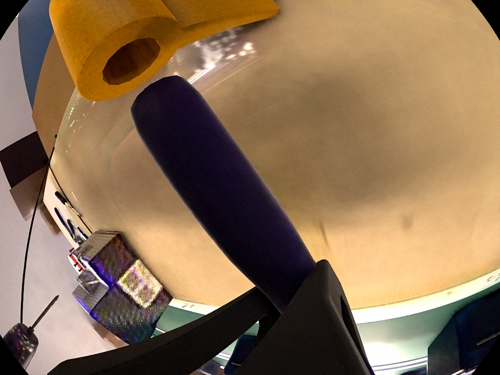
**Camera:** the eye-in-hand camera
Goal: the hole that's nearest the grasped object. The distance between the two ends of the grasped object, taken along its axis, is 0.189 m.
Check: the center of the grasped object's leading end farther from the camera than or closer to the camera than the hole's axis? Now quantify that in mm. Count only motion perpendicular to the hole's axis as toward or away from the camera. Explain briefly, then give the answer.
Leading end at (154, 92), hole at (132, 62)
Gap along the axis ≈ 19.3 mm
Pushed straight in, it lands at (128, 52)
Its miss has a component of 9.9 px closer to the camera
Scale that way ≈ 1.43 px/mm
Offset = 9.9 / 1.43 = 6.9 mm
Final answer: closer, 6.9 mm

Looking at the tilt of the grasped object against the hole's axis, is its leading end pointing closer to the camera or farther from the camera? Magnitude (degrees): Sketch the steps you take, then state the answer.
Leading end at (154, 92)
50 mm back along its center line: (247, 224)
If it were straight, that would be at (243, 218)
The difference has a component of 8.0 px closer to the camera
At about 1.24 px/mm, that's 8.0 / 1.24 = 6.5 mm
Its back end leans asin(6.5 / 50) = 7° that way, so its leading end points farther from the camera
Final answer: farther, 7 degrees

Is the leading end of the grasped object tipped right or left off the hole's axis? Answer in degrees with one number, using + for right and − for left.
0
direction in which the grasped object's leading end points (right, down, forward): [-0.57, -0.80, -0.15]
